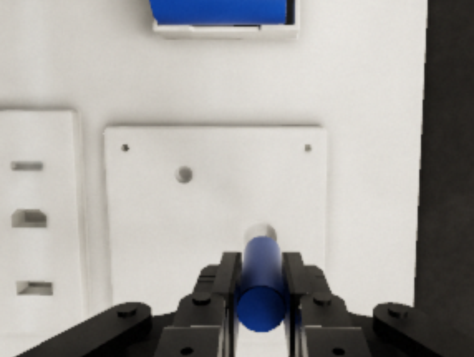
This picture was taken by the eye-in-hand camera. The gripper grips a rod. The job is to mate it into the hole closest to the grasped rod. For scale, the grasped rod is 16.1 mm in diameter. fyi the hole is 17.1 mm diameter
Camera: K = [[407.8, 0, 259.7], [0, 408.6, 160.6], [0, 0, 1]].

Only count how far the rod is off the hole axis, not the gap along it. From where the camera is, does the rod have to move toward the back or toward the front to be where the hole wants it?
back
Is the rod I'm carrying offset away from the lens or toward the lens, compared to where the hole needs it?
It's offset toward the lens.
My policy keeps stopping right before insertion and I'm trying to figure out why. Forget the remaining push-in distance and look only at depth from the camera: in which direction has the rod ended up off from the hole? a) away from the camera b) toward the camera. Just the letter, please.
b
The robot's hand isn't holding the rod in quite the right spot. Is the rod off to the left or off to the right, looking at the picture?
It's off to the right.
